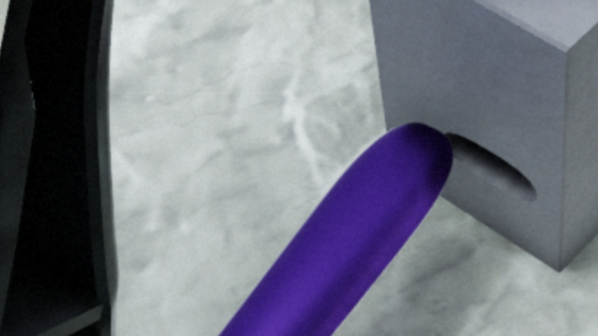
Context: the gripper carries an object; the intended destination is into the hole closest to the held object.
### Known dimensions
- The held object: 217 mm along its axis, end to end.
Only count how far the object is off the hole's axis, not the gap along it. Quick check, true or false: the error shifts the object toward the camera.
True

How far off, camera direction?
7.1 mm too close to the camera.

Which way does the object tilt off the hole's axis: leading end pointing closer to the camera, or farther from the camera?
Farther

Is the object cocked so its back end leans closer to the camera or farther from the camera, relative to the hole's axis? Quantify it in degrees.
4° closer

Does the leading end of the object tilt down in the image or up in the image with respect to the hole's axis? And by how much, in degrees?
8° up

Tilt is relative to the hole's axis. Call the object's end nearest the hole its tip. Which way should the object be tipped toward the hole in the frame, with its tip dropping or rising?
dropping
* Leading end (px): [432, 130]
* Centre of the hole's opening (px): [489, 166]
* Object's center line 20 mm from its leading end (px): [370, 209]
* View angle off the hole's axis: 61°
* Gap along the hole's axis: 7.3 mm
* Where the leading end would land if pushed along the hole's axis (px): [459, 106]
